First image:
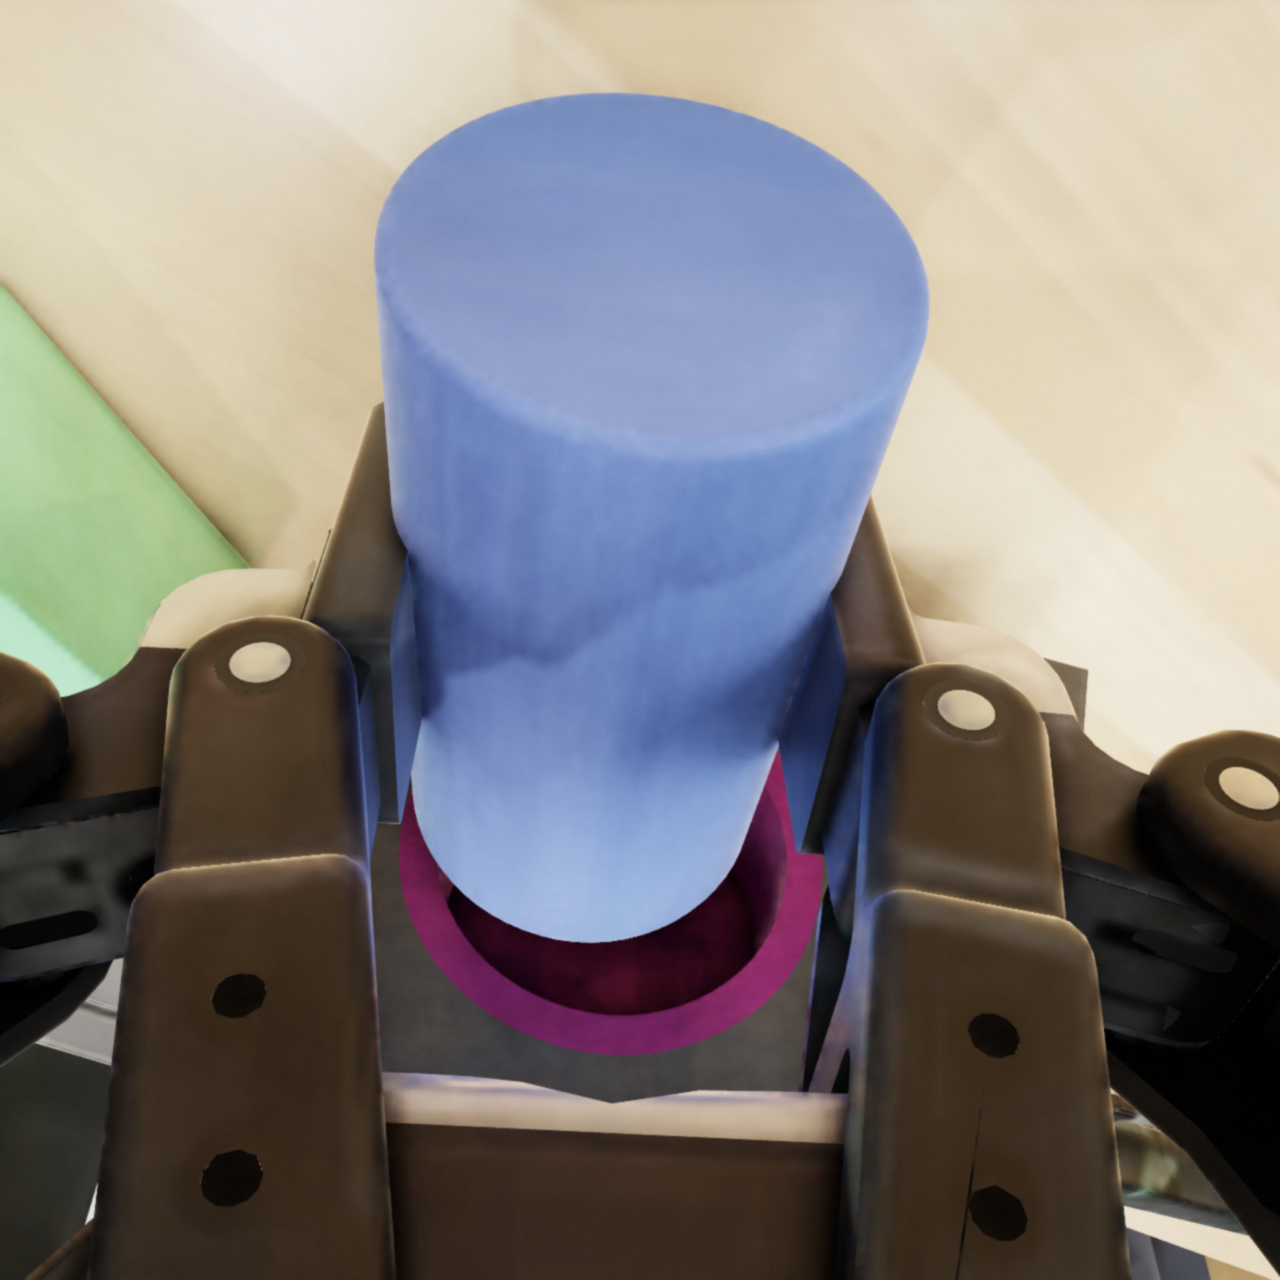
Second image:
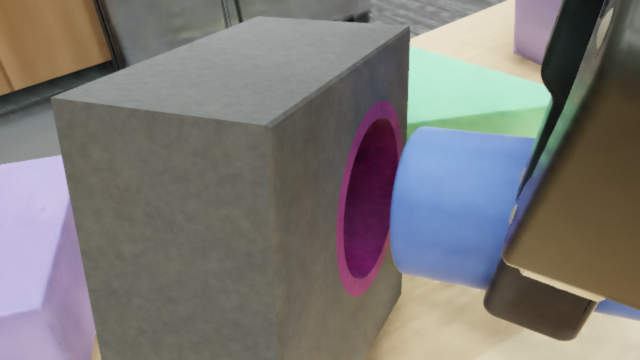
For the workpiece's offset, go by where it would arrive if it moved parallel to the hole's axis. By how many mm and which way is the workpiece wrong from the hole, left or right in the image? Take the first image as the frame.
4.5 mm left

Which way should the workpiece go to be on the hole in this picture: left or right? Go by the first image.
right

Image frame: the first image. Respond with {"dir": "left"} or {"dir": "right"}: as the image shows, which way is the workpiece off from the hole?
{"dir": "left"}

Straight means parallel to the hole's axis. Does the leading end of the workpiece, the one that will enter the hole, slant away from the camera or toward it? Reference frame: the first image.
away

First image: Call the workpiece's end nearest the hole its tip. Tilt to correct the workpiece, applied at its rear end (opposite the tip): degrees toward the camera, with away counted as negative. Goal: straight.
-2.6°

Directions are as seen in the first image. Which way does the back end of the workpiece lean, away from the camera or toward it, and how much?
Toward the camera, 2.6 degrees.

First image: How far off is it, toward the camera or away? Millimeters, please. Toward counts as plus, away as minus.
-1.9 mm
